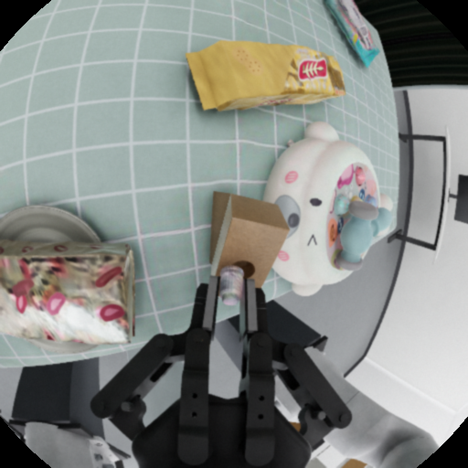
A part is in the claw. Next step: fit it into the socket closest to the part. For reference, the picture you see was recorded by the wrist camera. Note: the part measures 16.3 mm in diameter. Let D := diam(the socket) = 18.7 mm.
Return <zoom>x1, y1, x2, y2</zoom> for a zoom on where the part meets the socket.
<zoom>190, 230, 290, 330</zoom>
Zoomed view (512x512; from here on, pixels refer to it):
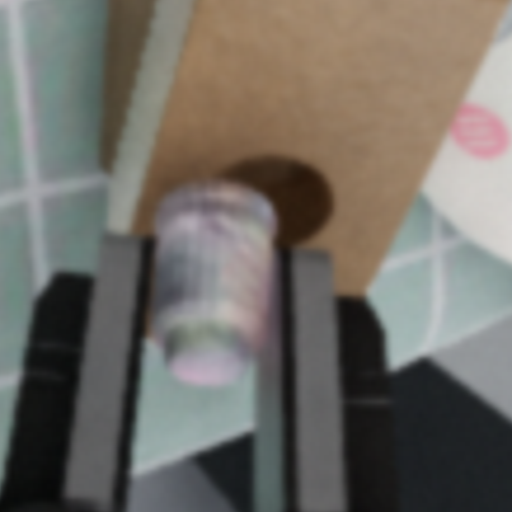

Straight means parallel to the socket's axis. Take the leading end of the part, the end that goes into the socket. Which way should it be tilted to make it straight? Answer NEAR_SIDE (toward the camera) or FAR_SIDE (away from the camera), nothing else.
FAR_SIDE

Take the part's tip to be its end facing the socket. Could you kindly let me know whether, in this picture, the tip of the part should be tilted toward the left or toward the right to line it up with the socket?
The tip should be tilted toward the left.

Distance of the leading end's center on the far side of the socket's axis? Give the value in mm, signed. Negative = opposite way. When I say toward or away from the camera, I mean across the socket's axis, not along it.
-1.6

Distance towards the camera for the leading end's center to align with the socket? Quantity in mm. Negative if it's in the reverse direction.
-1.6

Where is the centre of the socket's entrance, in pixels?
[267, 206]

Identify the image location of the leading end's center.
[215, 216]

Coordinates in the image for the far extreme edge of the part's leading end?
[219, 254]

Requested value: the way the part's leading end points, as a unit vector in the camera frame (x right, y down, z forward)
[0.04, -0.62, 0.78]

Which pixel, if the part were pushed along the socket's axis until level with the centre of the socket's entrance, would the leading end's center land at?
[215, 201]

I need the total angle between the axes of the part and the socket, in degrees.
6
